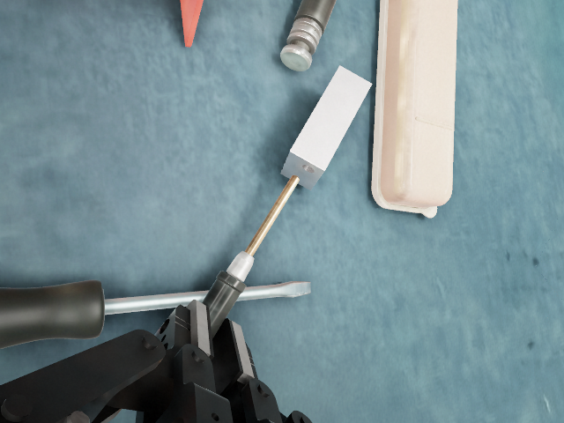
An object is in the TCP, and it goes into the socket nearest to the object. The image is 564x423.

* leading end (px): [296, 176]
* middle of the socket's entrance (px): [308, 168]
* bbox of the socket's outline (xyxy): [302, 164, 314, 172]
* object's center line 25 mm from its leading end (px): [270, 219]
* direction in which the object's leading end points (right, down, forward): [0.51, -0.83, 0.24]
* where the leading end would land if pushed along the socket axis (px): [300, 169]
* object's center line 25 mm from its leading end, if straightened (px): [272, 219]
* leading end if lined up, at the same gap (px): [304, 175]
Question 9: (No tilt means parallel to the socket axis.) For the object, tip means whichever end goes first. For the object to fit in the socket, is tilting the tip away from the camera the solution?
Yes
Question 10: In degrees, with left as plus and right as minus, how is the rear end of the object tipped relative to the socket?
+2°
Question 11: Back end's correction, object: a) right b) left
a
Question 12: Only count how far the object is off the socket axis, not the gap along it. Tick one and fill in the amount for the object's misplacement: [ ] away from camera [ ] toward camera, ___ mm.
Away from camera, 5 mm
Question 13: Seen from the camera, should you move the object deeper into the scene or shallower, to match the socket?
Shallower
